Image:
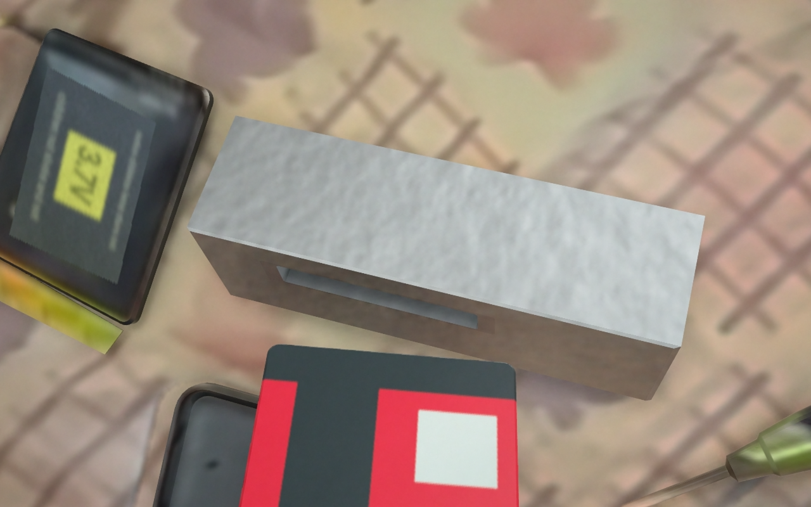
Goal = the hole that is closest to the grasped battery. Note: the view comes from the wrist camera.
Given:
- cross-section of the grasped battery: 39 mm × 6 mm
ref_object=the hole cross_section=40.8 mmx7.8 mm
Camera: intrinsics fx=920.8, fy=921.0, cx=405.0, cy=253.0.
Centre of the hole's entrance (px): [376, 297]
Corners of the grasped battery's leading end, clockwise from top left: [269, 341], [515, 361], [509, 382], [271, 362]
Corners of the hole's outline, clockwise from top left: [275, 265], [477, 314], [477, 329], [283, 281]
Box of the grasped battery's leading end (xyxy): [269, 341, 515, 382]
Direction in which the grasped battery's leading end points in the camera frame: [0.06, -0.76, 0.65]
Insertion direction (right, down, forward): [0.29, -0.87, 0.39]
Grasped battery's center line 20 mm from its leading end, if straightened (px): [353, 483]
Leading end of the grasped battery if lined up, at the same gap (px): [345, 391]
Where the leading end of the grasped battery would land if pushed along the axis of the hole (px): [425, 254]

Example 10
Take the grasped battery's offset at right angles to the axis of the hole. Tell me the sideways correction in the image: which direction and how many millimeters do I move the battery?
Left, 6 mm

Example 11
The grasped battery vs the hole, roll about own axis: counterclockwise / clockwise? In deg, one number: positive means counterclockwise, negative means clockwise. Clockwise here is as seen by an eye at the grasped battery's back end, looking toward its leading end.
-5

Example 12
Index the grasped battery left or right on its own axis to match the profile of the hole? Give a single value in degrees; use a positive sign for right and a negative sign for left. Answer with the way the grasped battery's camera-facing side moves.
-5

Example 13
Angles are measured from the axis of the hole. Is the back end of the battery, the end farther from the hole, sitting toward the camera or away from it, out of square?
Toward the camera

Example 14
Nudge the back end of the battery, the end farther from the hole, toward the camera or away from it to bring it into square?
Away from it

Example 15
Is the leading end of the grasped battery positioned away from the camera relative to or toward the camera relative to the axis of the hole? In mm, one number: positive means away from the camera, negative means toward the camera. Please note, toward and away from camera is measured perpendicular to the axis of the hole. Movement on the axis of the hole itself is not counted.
-28

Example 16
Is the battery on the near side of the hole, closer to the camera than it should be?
Yes

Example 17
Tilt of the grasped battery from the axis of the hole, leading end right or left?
Left

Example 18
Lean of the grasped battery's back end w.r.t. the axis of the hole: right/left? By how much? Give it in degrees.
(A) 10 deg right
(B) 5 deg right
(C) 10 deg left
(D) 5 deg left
A
